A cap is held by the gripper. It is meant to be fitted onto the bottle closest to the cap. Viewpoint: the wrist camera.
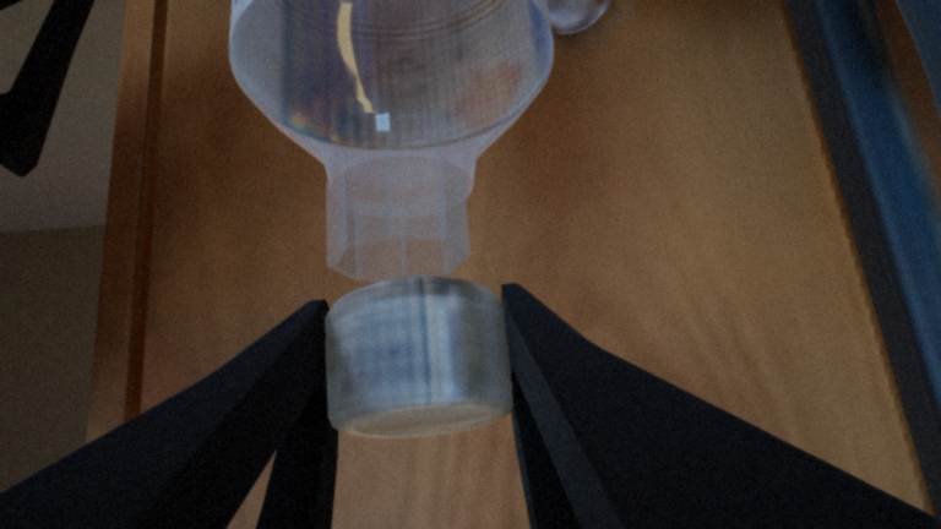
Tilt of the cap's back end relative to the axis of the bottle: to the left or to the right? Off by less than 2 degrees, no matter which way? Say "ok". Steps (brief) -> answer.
Leading end at (415, 305)
10 mm back along its center line: (419, 364)
If it were straight, that would be at (418, 365)
The difference has a component of 0.7 px to the right
At about 6.27 px/mm, that's 0.7 / 6.27 = 0.1 mm
Its back end leans asin(0.1 / 10) = 1° that way, so its leading end points to the left
=> ok
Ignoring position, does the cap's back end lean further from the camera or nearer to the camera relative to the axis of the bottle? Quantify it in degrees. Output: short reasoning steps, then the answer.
If it were straight, the cap would be seen about 74° from end-on
It's seen about 70° from end-on
Its back end leans 74 - 70 = 4° nearer to the camera, so its leading end points further from the camera
=> Nearer, 4 degrees
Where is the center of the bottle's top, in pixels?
(398, 261)
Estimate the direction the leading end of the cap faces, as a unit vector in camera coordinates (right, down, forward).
[-0.09, -0.92, 0.39]
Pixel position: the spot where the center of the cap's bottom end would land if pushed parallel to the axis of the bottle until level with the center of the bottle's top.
(412, 261)
